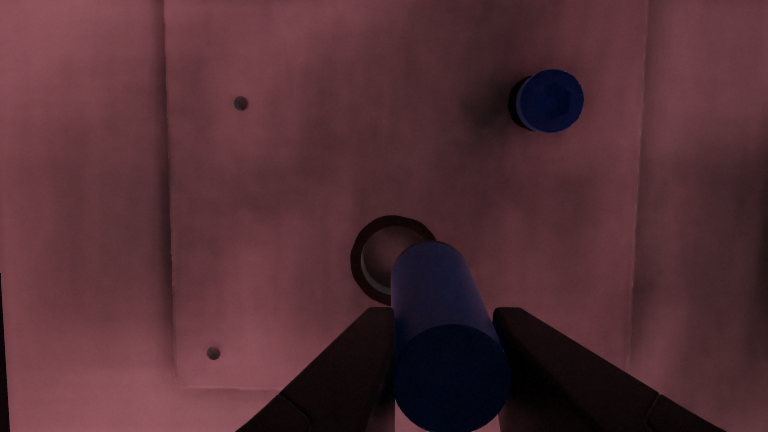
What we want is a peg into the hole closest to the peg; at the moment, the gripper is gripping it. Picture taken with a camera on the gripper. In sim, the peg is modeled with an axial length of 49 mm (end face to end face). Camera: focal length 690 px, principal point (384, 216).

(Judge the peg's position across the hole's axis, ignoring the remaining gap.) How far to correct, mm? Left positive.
7.7 mm
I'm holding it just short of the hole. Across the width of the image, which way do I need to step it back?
To the left.
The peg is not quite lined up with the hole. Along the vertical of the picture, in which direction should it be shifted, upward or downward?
Downward
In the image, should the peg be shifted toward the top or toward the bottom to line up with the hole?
Toward the bottom
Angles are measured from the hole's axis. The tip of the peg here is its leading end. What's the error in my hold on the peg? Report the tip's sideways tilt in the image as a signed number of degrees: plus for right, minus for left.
-2°
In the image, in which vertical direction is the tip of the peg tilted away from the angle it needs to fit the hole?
Up
